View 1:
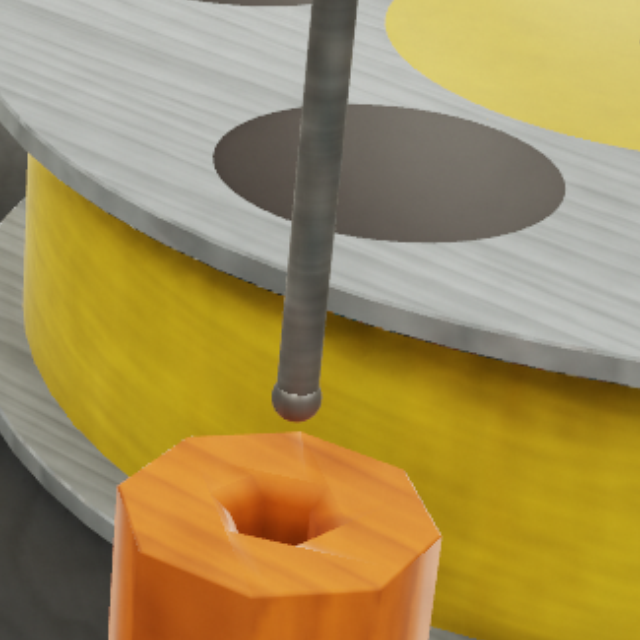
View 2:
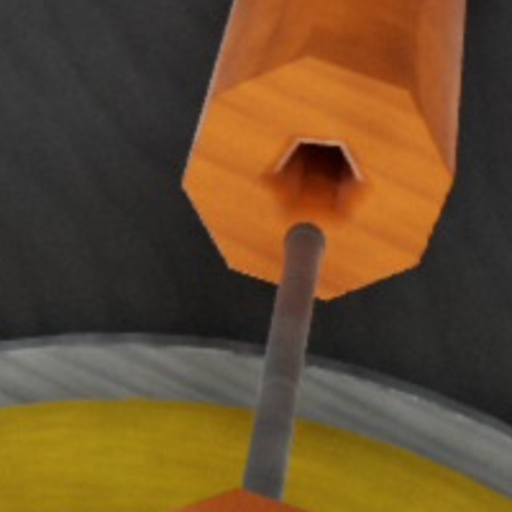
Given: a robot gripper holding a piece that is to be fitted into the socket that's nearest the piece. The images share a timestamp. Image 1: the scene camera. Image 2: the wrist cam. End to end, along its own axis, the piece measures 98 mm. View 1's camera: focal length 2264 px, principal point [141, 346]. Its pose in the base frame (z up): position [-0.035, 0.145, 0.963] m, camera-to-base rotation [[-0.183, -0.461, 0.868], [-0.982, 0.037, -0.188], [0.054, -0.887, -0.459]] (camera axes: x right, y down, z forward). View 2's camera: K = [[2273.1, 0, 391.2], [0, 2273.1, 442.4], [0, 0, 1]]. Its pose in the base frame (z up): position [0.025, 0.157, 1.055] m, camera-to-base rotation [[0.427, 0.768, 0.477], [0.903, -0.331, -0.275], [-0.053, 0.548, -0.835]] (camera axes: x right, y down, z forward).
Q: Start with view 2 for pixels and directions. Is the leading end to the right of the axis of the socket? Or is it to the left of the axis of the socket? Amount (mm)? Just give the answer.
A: left, 0.1 mm
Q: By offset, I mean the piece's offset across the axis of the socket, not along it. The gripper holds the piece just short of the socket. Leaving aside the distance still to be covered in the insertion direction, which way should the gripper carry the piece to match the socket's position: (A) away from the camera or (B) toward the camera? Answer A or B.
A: B
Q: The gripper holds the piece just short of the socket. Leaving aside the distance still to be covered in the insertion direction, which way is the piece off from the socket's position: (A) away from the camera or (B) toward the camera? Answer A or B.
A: A
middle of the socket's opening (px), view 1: [278, 508]
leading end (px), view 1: [294, 419]
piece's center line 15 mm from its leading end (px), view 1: [313, 227]
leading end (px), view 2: [306, 233]
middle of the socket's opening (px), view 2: [316, 182]
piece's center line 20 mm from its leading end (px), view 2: [285, 355]
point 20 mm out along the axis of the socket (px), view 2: [296, 296]
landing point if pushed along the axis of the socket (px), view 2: [312, 197]
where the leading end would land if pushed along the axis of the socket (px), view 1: [286, 498]
